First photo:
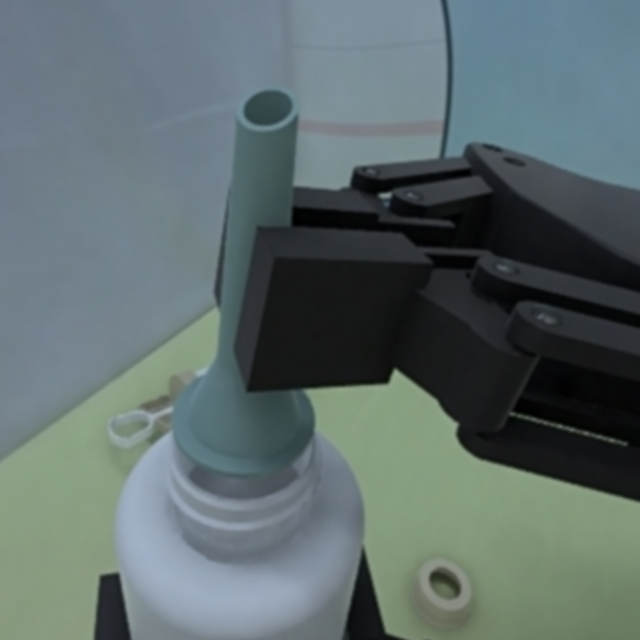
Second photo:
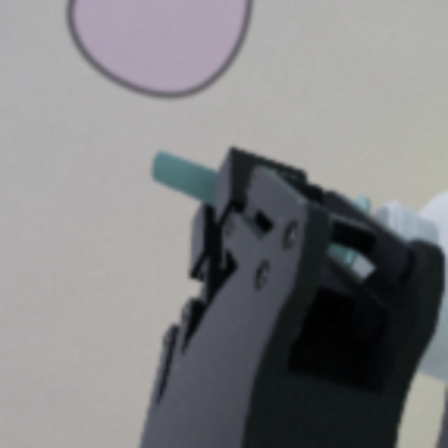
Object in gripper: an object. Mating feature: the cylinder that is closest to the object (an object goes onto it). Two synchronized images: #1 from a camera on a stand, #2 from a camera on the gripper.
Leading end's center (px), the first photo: (244, 418)
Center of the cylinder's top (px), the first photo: (244, 439)
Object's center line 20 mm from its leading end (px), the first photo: (252, 310)
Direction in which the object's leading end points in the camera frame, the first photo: [-0.10, 0.86, 0.50]
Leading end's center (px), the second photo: (349, 240)
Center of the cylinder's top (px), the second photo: (367, 249)
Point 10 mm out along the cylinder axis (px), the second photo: (329, 232)
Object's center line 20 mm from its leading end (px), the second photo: (269, 209)
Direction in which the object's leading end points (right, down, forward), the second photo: [0.89, 0.39, 0.24]
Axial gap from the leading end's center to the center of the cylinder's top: 4.7 mm
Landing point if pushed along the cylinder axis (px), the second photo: (367, 248)
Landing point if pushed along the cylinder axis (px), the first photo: (244, 440)
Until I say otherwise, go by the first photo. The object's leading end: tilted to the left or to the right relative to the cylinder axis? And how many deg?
3 degrees left
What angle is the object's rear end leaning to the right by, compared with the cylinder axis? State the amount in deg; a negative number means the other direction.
+3
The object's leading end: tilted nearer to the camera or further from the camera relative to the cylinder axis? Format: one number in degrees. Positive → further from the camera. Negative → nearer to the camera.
0
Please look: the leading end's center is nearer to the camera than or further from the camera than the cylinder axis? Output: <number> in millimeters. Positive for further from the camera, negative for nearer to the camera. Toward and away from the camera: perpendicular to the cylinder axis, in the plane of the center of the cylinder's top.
-0.1
